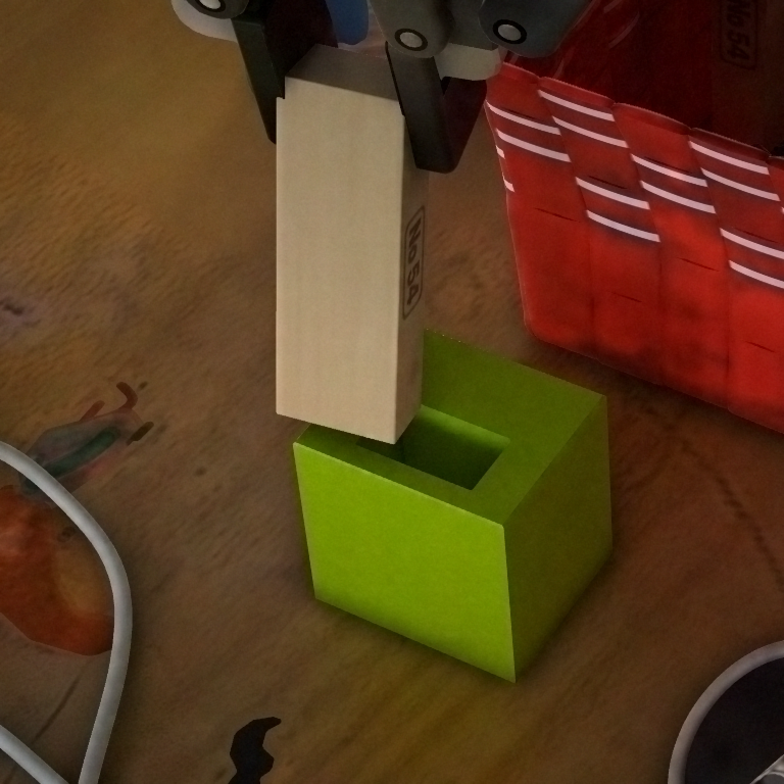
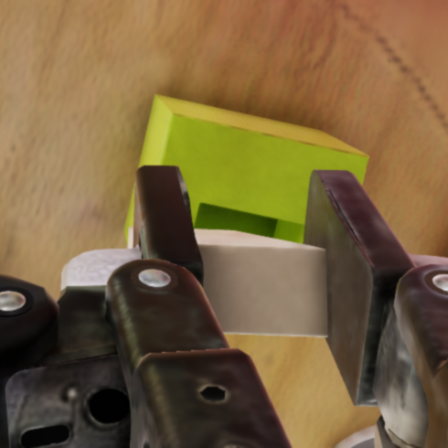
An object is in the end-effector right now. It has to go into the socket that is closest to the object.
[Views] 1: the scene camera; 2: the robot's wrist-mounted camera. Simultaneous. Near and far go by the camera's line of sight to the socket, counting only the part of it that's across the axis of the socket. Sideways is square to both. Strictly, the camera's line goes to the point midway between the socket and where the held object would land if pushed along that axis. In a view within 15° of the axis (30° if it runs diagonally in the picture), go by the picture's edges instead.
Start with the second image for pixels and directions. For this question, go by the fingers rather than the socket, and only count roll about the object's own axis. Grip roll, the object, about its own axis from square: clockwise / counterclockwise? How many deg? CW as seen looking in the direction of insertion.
clockwise, 1 degree

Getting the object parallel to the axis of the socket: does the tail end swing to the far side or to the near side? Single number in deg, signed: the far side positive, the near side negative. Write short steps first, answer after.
Leading end at [180, 258]
50 mm back along its center line: [223, 277]
If it were straight, that would be at [212, 330]
The difference has a component of 39.0 px to the near side
At about 5.4 px/mm, that's 39.0 / 5.4 = 7.2 mm
Its tail end leans asin(7.2 / 50) = 8° that way, so its leading end points to the far side
So: 8

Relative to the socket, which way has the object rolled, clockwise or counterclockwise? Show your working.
Across its leading end, its midline runs from [180, 288] to [181, 228]
Matched to the socket, that would run from [174, 287] to [186, 228]
So it's rolled about 10° counterclockwise
So: counterclockwise

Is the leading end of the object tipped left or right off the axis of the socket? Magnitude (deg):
left, 7 degrees

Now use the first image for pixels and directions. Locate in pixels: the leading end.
[348, 411]

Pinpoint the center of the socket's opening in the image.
[433, 441]

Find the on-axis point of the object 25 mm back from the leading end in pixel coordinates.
[350, 302]

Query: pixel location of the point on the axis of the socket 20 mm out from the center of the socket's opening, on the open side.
[425, 367]

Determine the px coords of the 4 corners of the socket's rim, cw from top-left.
[396, 394], [512, 439], [471, 490], [354, 444]

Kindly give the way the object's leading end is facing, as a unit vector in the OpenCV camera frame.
[-0.02, 0.82, 0.58]

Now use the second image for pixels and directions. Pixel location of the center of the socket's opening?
[246, 244]

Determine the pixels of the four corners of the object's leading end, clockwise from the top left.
[128, 226], [235, 230], [233, 290], [126, 286]

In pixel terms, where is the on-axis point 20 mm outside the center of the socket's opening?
[263, 267]

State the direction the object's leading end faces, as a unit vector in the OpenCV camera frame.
[-0.04, 0.09, 0.99]

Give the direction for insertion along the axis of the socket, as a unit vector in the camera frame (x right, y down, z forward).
[0.00, -0.10, 1.00]

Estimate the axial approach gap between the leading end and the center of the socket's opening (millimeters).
5.8 mm

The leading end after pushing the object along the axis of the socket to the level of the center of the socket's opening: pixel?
[178, 251]

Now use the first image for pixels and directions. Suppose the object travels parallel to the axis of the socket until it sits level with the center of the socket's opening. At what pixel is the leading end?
[351, 431]

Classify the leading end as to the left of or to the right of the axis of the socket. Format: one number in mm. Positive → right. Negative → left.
-15.5

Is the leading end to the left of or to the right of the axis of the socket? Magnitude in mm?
left, 15.5 mm
